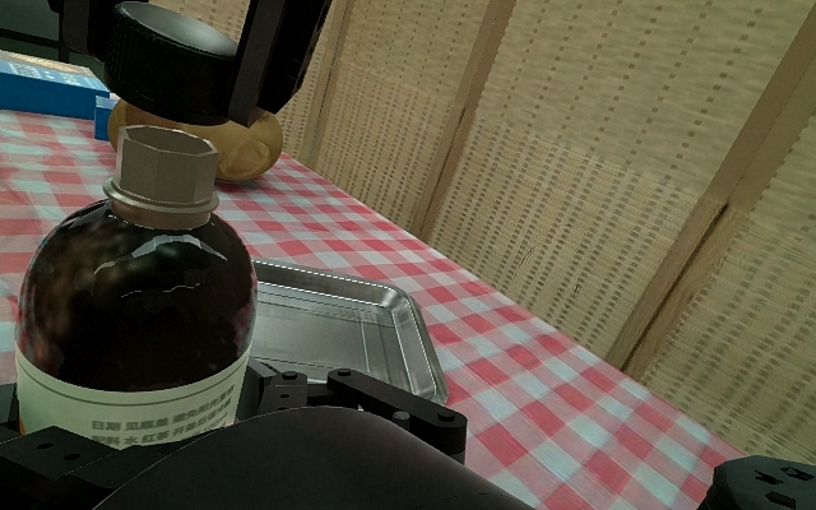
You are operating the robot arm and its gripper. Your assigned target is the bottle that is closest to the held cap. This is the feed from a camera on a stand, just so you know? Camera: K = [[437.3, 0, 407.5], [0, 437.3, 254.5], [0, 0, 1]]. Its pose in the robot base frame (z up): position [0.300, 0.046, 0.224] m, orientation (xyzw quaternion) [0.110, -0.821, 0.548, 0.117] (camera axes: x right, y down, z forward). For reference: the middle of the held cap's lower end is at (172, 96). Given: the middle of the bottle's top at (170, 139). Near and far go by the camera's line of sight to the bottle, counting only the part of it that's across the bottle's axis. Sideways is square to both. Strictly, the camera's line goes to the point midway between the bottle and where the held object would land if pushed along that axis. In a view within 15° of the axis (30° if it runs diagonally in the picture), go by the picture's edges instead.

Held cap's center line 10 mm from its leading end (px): (179, 59)
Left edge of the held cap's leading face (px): (103, 75)
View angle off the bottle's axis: 75 degrees
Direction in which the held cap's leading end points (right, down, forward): [-0.45, 0.76, 0.48]
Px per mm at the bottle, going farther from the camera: 1.0
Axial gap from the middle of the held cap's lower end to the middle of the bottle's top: 11.6 mm
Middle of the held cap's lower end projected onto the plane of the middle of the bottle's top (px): (167, 140)
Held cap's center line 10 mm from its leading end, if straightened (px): (176, 56)
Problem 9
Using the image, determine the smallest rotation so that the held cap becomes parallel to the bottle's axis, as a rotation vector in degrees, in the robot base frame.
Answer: [8, 9, 0]
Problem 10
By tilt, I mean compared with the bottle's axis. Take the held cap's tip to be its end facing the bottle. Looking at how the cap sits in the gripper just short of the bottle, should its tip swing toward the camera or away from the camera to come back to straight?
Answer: Its tip should swing 11° toward the camera.
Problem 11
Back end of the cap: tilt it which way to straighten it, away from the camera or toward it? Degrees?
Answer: Away from the camera, 11°
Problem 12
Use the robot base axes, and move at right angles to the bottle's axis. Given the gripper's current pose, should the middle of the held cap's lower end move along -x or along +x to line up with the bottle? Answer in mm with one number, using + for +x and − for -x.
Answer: -0.2
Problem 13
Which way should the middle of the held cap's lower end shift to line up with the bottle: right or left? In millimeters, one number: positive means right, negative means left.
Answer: 0.7
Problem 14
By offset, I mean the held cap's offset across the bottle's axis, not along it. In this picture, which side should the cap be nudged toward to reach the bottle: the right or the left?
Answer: It should be nudged toward the right.
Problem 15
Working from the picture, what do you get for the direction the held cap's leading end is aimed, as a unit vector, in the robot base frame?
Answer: [0.16, -0.13, -0.98]
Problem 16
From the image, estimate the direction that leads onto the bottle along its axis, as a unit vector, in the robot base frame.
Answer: [0.00, 0.00, -1.00]
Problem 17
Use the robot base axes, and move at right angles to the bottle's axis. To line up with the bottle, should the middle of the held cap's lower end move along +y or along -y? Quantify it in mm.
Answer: 1.1 mm -y
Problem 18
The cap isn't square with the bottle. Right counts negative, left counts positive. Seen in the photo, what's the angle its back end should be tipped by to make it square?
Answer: 4°
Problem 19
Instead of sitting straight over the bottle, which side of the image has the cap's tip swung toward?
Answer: Left
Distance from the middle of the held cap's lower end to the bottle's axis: 1.2 mm
